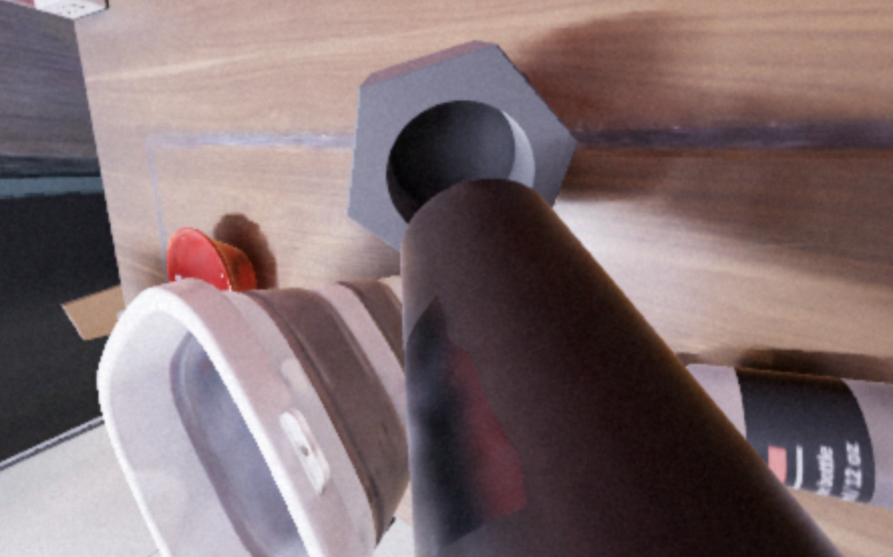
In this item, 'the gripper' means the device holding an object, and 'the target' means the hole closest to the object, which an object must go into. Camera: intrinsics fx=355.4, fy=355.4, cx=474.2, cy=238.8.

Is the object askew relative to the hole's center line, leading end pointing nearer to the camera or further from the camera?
nearer
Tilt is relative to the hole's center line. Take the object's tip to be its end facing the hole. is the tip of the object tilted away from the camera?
no
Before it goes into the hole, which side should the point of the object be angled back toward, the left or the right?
It should be angled back toward the right.
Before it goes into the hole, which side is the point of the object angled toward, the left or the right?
It's angled toward the left.
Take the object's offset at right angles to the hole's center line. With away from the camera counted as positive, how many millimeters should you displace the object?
-18 mm
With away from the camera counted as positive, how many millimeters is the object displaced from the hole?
18 mm
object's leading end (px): (478, 243)
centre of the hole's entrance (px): (462, 179)
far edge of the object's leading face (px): (494, 289)
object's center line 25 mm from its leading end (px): (493, 282)
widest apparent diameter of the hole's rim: 149 px
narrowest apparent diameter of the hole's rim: 140 px
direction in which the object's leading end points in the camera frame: [-0.24, -0.63, 0.74]
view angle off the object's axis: 43.1 deg
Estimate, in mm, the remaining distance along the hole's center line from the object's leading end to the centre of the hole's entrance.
Unclear at this size: probably 24 to 44 mm. A closer look would settle it.
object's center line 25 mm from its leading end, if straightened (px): (489, 275)
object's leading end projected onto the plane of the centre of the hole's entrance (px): (467, 210)
